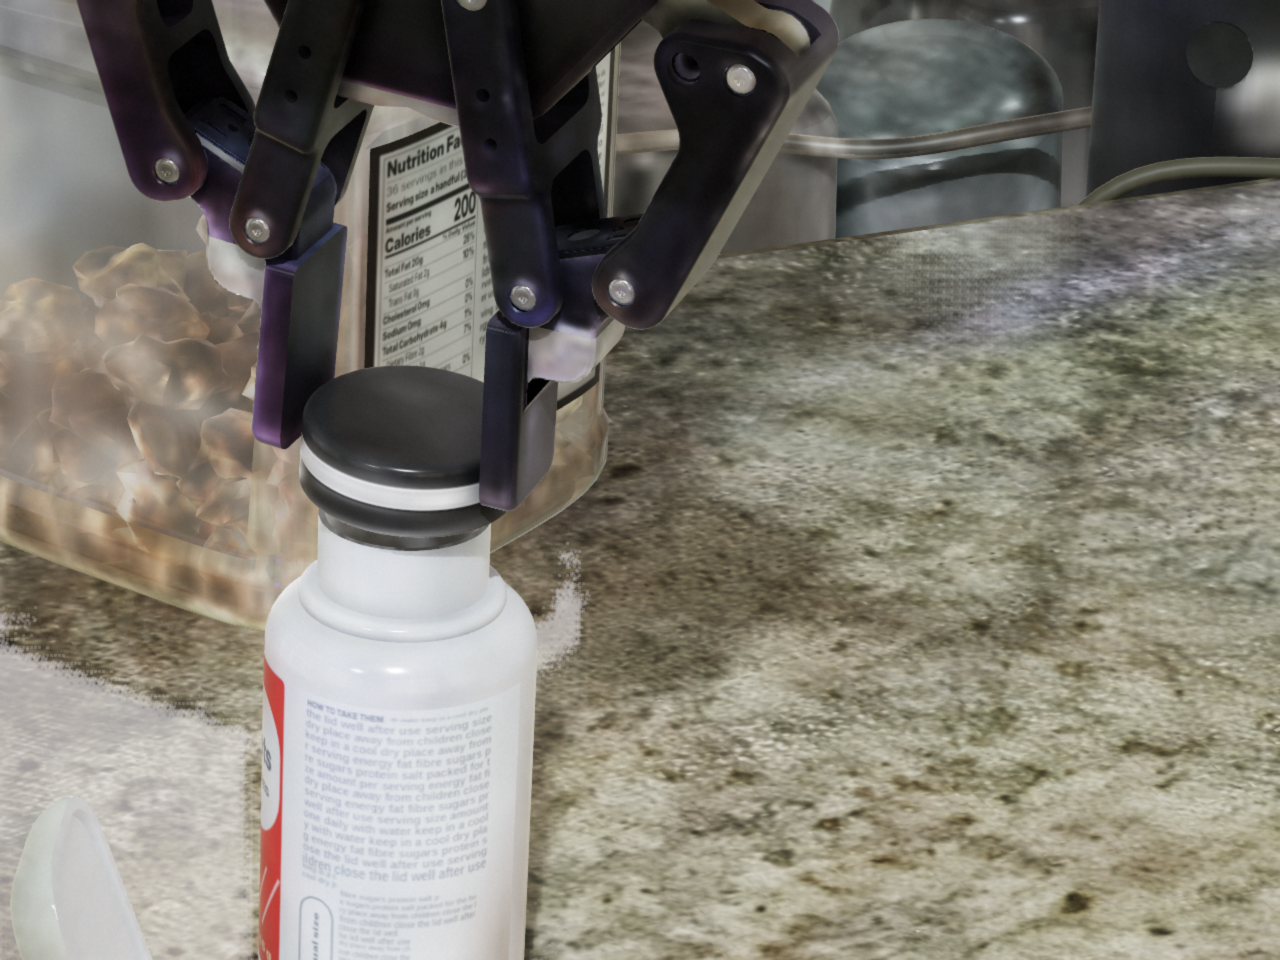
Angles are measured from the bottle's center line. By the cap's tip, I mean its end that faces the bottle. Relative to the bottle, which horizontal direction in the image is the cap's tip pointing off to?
Left
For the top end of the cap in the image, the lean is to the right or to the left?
right
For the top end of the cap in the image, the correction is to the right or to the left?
left
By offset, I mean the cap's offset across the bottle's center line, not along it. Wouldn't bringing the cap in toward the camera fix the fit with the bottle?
No
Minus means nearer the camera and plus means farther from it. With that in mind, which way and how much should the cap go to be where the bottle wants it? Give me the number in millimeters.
+4.5 mm
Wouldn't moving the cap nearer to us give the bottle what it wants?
No
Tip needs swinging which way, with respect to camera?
Toward the camera.
